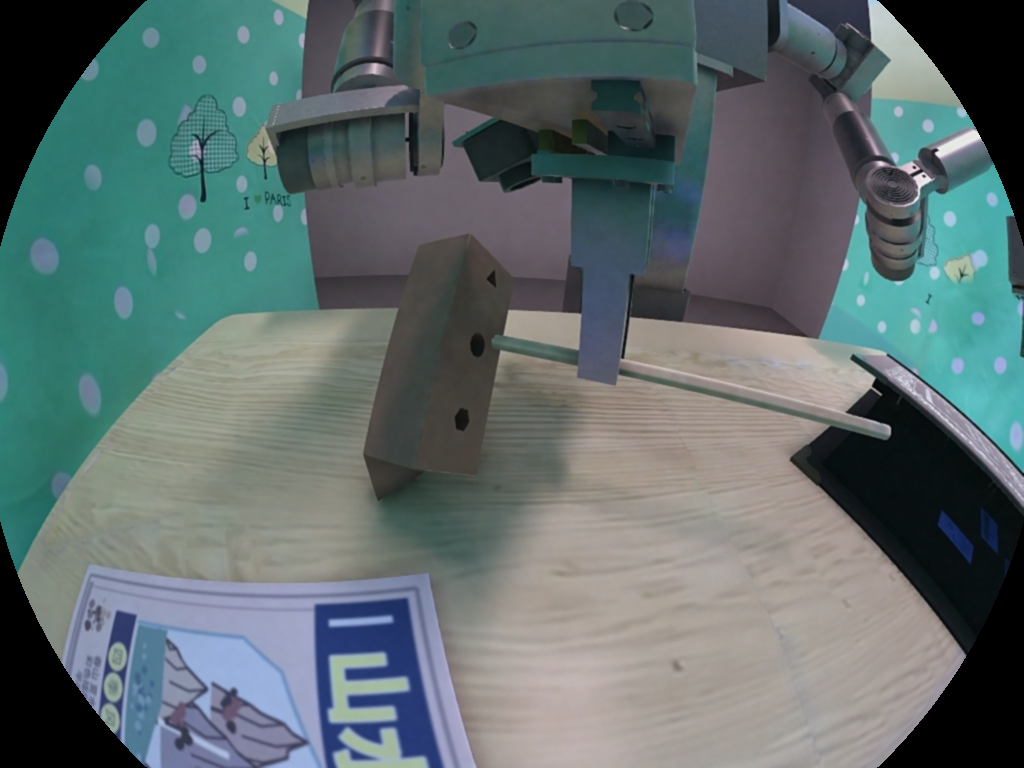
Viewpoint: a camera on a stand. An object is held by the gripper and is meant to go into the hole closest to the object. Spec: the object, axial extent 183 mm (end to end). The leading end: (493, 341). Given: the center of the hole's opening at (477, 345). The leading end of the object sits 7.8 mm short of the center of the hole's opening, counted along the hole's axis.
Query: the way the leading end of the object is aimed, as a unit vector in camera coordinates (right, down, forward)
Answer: [-0.91, -0.21, 0.34]
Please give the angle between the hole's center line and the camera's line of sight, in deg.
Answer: 55°
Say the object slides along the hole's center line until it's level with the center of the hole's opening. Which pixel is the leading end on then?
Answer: (479, 341)
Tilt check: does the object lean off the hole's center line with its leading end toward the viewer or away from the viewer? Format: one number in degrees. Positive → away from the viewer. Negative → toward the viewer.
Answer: -8
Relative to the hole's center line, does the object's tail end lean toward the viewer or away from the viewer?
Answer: Away
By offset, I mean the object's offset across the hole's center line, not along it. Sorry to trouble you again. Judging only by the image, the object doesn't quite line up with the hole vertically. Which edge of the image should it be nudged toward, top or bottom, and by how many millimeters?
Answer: Bottom, 1.5 mm
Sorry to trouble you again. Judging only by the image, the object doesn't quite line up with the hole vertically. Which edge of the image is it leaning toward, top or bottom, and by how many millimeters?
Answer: Top, 1.5 mm
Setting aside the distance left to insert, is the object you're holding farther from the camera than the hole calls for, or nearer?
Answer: Farther
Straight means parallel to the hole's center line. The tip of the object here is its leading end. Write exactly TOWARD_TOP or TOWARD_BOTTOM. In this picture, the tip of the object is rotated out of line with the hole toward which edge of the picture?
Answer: TOWARD_TOP
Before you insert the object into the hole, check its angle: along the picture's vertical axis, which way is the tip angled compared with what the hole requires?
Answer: Up
